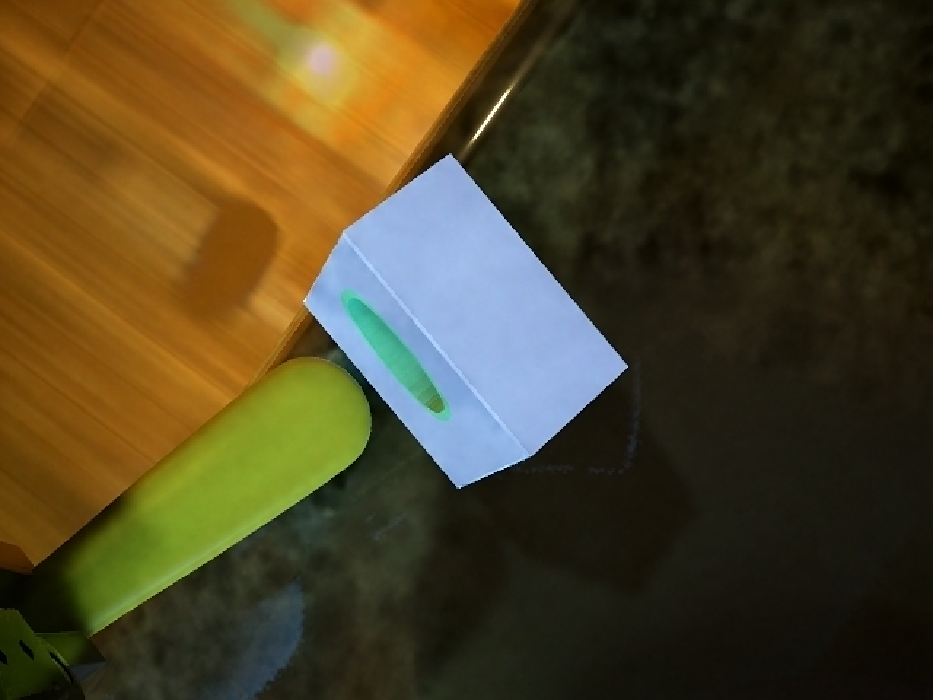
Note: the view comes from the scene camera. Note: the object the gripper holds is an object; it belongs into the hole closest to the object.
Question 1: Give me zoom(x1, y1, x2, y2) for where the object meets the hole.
zoom(30, 150, 560, 680)
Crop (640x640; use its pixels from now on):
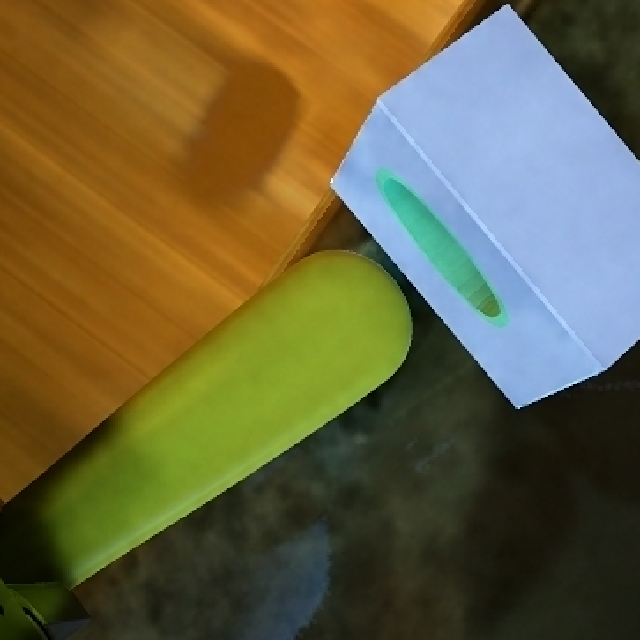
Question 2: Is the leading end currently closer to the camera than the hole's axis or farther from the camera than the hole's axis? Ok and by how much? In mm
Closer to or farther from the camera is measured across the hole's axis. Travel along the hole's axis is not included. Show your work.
Leading end at (394, 282), hole at (441, 248)
Gap along the axis ≈ 10.9 mm
Pushed straight in, it lands at (444, 242)
Its miss has a component of 6.6 px closer to the camera
Scale that way ≈ 2.12 px/mm
Offset = 6.6 / 2.12 = 3.1 mm
Final answer: Closer, 3.1 mm
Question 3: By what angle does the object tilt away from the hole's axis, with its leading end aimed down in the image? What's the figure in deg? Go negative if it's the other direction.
3
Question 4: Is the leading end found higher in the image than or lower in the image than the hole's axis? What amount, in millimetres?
Higher, 0.5 mm
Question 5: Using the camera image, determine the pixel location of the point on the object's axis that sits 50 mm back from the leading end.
(126, 478)
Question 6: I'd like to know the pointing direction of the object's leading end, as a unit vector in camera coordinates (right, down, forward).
[0.73, -0.55, 0.40]
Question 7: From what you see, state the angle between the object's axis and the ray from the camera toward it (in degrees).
72°
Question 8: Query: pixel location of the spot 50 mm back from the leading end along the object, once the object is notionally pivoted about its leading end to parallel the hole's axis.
(136, 490)
